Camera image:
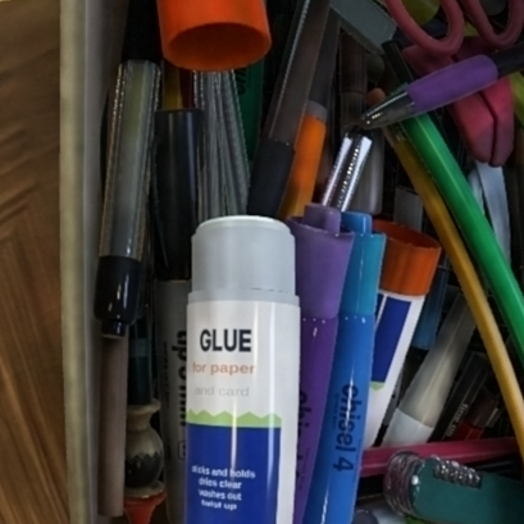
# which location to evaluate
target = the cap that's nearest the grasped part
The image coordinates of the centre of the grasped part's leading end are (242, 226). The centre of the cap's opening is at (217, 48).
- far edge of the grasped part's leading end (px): (243, 238)
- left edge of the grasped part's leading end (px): (195, 227)
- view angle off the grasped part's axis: 75 degrees
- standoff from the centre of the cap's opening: 52 mm
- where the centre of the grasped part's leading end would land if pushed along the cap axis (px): (217, 47)
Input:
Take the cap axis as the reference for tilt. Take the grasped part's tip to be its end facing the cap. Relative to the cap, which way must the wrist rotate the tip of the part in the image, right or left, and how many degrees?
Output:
Left, 4 degrees
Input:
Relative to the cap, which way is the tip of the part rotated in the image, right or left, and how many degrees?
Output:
Right, 4 degrees
